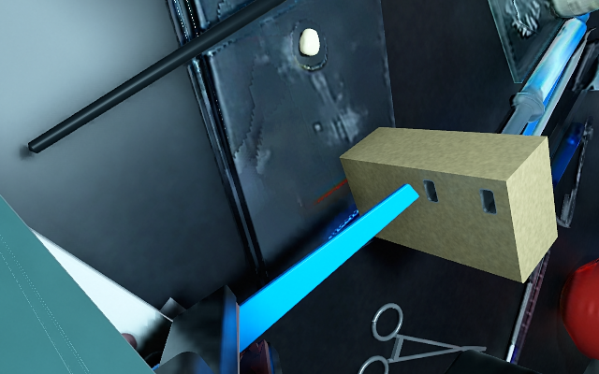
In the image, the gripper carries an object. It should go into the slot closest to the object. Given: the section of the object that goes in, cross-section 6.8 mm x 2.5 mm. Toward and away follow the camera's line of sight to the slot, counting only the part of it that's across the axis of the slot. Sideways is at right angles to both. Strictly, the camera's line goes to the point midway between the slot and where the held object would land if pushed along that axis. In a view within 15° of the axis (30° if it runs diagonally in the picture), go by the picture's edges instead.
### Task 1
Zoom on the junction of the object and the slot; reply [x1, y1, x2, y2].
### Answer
[380, 140, 490, 250]
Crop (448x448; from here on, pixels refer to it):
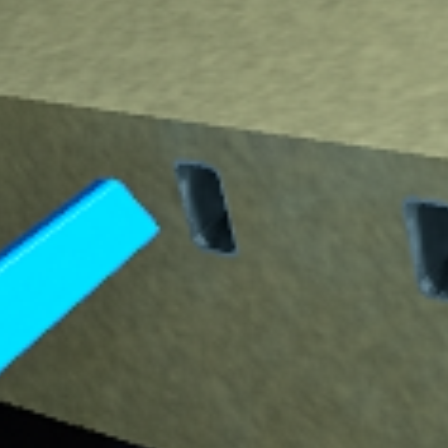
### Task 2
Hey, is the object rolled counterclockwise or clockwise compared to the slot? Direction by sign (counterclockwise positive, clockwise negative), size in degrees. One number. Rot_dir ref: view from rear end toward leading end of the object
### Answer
16
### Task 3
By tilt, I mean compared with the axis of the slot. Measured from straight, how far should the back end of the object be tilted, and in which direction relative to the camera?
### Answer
15°, toward the camera
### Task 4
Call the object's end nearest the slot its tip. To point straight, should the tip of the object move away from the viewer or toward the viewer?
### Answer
away
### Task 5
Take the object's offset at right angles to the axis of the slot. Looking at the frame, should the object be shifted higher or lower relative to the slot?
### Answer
Lower
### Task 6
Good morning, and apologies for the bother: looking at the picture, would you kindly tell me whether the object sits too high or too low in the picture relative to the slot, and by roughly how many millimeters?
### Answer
Too high, by 4 mm
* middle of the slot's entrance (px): (205, 208)
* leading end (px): (135, 199)
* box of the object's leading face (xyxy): [111, 168, 159, 231]
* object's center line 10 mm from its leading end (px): (42, 274)
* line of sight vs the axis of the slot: 50 degrees
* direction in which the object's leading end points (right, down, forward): [0.78, -0.58, 0.21]
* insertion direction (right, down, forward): [0.71, -0.53, 0.47]
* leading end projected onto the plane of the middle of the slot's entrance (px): (181, 157)
